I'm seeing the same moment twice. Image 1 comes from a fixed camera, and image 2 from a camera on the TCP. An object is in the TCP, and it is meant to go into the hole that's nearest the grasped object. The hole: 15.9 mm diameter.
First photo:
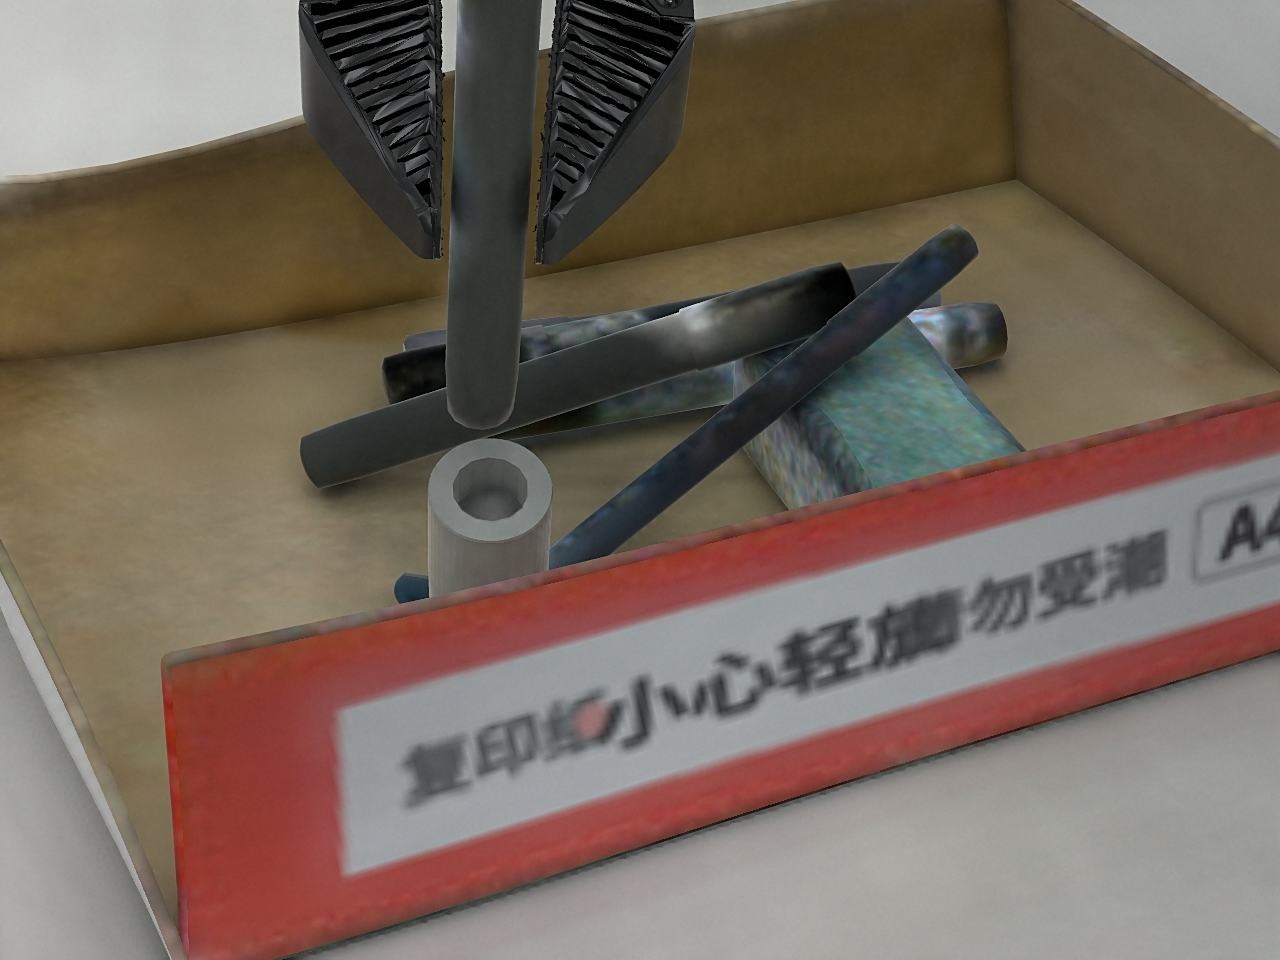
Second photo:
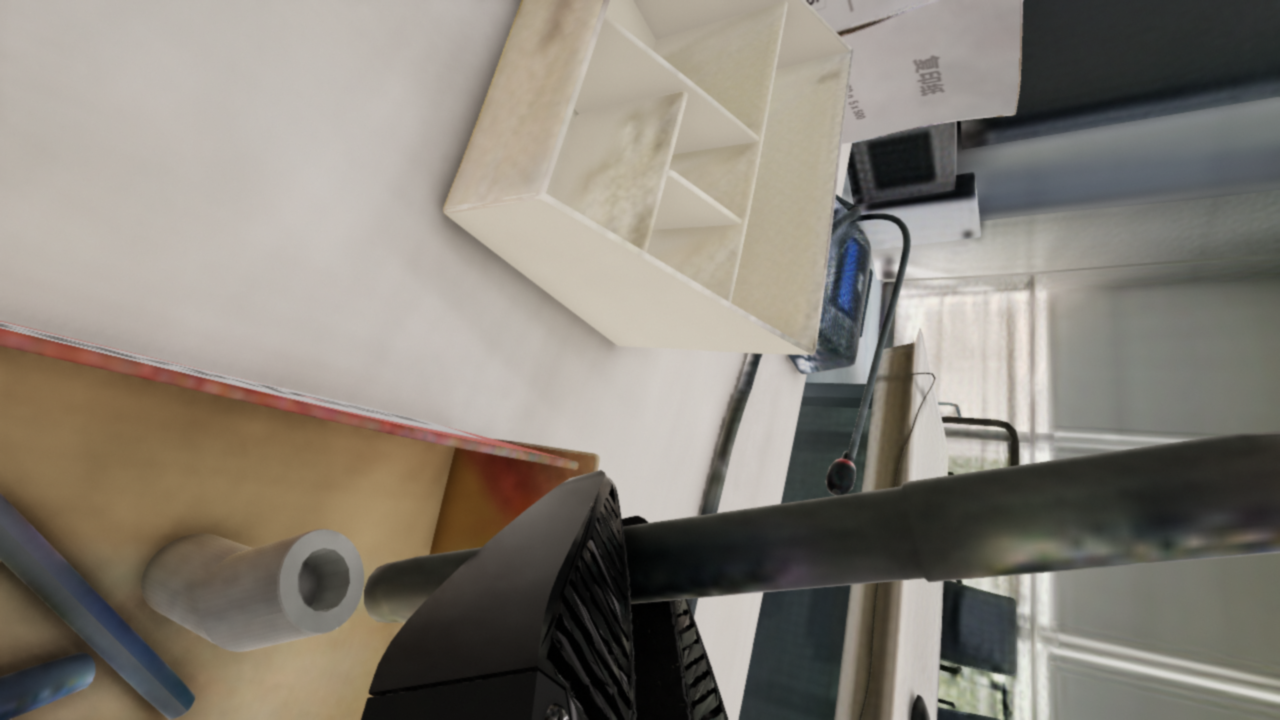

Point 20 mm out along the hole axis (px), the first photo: (492, 434)
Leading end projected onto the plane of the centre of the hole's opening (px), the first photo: (478, 463)
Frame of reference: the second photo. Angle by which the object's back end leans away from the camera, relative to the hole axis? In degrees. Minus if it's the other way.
-4
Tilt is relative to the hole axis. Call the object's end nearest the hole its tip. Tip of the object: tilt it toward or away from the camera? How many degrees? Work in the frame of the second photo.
Toward, 4°
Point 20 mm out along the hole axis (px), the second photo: (384, 563)
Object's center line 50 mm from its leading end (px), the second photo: (553, 573)
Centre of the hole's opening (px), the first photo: (490, 489)
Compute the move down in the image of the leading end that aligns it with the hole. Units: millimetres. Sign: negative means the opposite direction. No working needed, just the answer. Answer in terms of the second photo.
-6.7
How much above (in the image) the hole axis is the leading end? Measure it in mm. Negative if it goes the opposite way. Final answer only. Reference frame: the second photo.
-6.7
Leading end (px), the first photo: (479, 409)
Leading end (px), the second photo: (382, 593)
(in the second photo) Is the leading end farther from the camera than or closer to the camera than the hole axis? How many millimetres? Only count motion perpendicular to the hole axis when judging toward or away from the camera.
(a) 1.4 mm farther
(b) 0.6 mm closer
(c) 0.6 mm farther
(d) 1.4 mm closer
d
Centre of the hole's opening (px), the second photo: (325, 579)
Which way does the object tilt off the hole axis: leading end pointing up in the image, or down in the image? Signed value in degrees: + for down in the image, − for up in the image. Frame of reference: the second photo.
-5
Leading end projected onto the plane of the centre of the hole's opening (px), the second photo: (323, 607)
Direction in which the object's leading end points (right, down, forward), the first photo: [-0.08, 0.64, 0.76]
